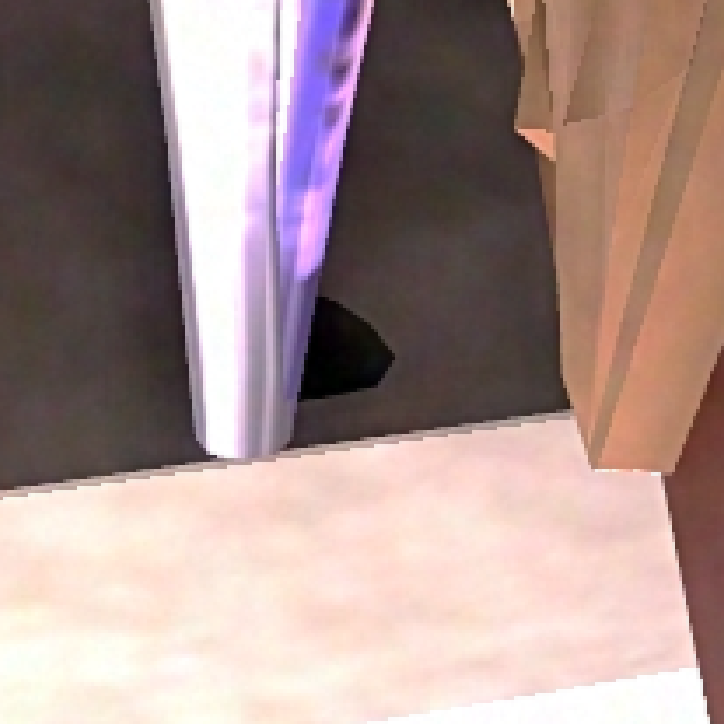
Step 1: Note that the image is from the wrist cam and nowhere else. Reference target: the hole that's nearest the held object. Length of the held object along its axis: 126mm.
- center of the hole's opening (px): (291, 341)
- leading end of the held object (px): (243, 436)
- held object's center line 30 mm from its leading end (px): (254, 110)
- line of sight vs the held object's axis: 31.0°
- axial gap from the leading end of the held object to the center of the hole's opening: 1.8 mm
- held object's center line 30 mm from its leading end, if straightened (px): (260, 102)
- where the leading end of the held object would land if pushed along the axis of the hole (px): (242, 453)
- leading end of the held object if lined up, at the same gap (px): (292, 324)
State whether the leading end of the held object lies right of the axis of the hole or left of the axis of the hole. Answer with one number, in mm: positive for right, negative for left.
-2.7
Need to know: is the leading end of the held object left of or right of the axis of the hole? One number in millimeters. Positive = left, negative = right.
2.7
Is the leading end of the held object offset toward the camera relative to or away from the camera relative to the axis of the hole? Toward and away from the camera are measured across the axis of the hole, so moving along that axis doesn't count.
toward
